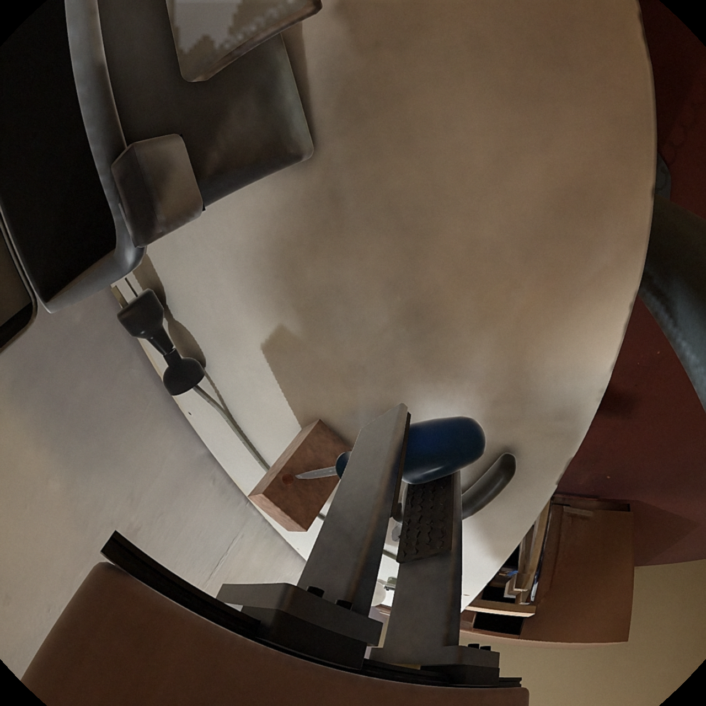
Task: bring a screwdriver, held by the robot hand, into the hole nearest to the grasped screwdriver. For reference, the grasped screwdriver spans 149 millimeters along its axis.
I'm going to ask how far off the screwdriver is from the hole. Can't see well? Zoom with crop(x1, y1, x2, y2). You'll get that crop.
crop(250, 430, 350, 530)
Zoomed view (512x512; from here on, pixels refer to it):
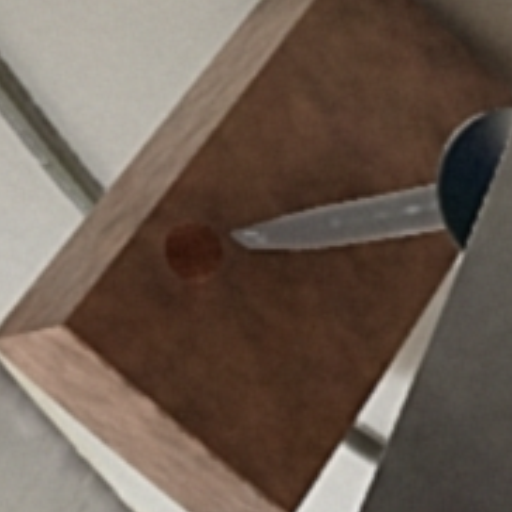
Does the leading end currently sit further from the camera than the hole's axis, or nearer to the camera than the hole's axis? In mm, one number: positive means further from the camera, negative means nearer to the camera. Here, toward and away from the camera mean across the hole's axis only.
+7
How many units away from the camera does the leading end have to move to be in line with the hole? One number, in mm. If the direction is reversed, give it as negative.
-7
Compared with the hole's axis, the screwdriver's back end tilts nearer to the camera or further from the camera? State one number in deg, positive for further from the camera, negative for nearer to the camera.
-3
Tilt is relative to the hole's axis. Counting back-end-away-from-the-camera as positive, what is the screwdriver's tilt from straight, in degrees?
-3 degrees
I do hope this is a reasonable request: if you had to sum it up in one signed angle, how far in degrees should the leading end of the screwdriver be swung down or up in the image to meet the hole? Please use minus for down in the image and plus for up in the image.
-3°
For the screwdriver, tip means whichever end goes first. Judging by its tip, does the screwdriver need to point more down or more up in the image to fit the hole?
down
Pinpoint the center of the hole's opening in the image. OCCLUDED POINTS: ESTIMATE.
x=194, y=251
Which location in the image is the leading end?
x=241, y=240
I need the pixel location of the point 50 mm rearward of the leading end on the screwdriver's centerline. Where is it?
x=429, y=207
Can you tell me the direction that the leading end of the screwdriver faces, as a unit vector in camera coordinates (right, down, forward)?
[-0.57, 0.39, 0.72]
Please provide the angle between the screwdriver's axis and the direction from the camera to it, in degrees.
26 deg
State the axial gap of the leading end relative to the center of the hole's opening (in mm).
1 mm
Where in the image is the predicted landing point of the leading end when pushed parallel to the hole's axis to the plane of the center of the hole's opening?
x=238, y=241
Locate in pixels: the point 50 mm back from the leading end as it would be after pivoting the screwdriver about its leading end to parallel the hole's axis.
x=440, y=179
